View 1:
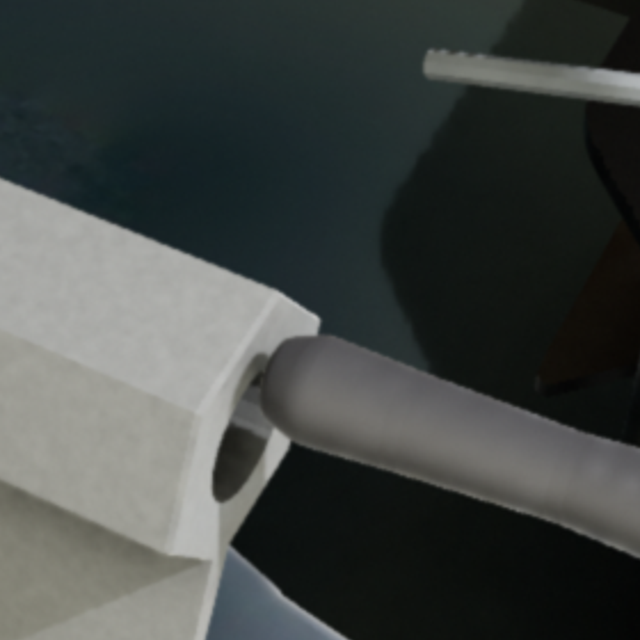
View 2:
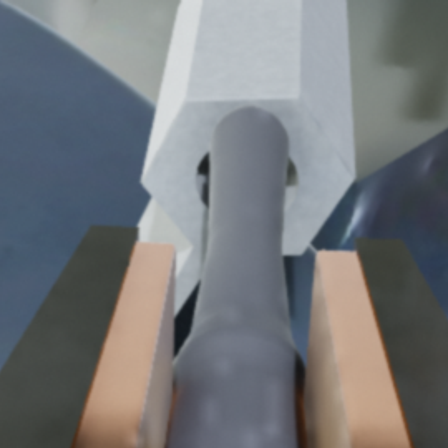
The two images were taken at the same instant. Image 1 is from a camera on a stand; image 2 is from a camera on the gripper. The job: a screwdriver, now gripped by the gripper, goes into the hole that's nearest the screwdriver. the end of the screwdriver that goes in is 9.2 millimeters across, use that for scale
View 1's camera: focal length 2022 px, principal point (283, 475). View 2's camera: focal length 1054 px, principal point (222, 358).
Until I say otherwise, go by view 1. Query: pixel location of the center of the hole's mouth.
(248, 433)
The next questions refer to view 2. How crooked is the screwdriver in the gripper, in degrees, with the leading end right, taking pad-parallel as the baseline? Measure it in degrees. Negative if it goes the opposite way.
0
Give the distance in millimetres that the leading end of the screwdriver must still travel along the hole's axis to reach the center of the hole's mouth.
1.7 mm
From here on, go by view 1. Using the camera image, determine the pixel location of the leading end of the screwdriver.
(267, 373)
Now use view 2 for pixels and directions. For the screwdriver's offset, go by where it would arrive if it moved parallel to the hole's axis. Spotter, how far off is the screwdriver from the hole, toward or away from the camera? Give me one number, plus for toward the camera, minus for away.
+8.9 mm
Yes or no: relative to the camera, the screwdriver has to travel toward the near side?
No
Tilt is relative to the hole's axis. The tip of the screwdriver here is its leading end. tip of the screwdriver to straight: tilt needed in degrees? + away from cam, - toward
-4°
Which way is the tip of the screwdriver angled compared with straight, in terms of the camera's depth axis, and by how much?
Away from the camera, 4°
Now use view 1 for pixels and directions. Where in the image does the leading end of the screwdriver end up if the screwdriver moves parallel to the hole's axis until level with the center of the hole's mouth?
(249, 366)
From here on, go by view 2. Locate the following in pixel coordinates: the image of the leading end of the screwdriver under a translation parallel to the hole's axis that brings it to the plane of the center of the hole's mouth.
(251, 120)
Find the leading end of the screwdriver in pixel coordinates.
(250, 128)
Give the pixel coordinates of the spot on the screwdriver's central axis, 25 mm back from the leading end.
(245, 239)
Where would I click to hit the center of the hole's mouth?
(247, 182)
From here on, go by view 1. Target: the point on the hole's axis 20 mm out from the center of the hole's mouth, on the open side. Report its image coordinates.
(459, 523)
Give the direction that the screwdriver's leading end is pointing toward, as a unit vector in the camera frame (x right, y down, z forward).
[-0.89, -0.32, 0.32]
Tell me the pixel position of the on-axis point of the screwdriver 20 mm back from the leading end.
(491, 450)
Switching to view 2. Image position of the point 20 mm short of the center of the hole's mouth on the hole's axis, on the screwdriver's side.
(238, 281)
